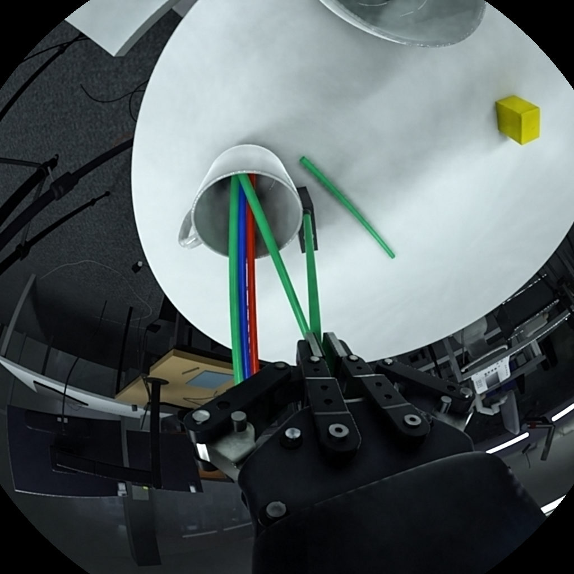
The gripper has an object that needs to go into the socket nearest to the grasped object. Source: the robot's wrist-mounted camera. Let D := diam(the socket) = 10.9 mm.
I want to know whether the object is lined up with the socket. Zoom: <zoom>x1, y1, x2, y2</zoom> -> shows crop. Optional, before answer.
<zoom>260, 190, 360, 290</zoom>
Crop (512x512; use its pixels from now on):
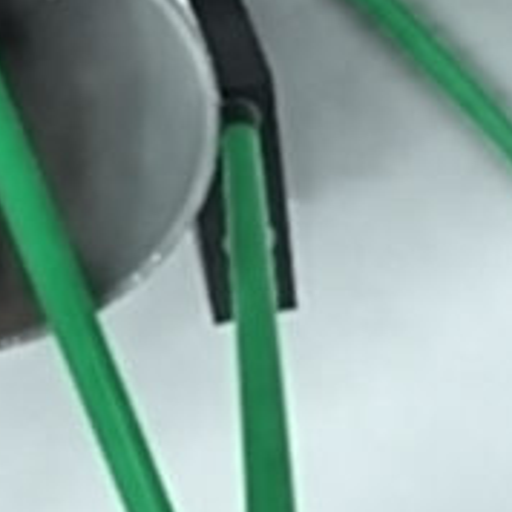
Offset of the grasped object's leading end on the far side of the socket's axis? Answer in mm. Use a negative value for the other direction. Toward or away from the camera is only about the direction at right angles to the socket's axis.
0
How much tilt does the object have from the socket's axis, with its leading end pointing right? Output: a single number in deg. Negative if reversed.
8
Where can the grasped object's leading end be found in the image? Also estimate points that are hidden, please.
(239,138)
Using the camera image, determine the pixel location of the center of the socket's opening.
(232,122)
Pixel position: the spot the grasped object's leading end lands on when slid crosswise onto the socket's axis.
(238,138)
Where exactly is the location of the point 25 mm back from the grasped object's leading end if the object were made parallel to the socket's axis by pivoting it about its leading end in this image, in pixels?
(263,213)
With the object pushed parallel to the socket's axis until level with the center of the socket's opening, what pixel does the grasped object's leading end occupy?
(234,122)
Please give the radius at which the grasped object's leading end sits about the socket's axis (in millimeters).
0
